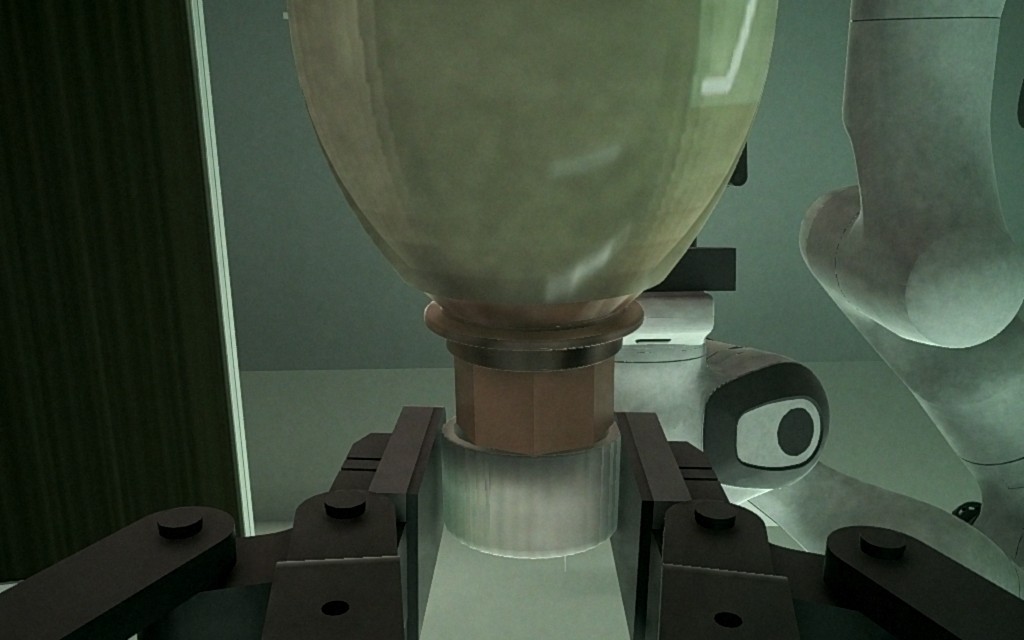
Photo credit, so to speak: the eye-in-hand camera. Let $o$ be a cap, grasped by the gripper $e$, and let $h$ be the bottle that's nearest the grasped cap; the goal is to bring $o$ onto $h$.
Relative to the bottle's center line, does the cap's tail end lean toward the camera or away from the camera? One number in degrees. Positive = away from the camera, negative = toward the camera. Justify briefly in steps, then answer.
Leading end at [531, 427]
10 mm back along its center line: [531, 487]
If it were straight, that would be at [531, 485]
The difference has a component of 3.0 px toward the camera
At about 2.78 px/mm, that's 3.0 / 2.78 = 1.1 mm
Its tail end leans asin(1.1 / 10) = 6° that way, so its leading end points away from the camera
=> -6
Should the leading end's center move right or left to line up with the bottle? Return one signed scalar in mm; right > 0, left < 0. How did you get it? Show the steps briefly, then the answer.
Leading end at [531, 427], bottle at [535, 423]
Gap along the axis ≈ 3.5 mm
Pushed straight on, it lands at [531, 406]
Its miss has a component of 3.8 px left
Scale that way ≈ 6.49 px/mm
Offset = 3.8 / 6.49 = 0.6 mm
=> 0.6
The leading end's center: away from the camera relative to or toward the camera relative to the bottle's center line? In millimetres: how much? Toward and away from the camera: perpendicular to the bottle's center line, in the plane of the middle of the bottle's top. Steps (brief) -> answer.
Leading end at [531, 427], bottle at [535, 423]
Gap along the axis ≈ 3.5 mm
Pushed straight on, it lands at [531, 406]
Its miss has a component of 16.4 px away from the camera
Scale that way ≈ 2.43 px/mm
Offset = 16.4 / 2.43 = 6.7 mm
=> 6.7 mm away
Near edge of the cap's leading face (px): [531, 456]
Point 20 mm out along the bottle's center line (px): [535, 541]
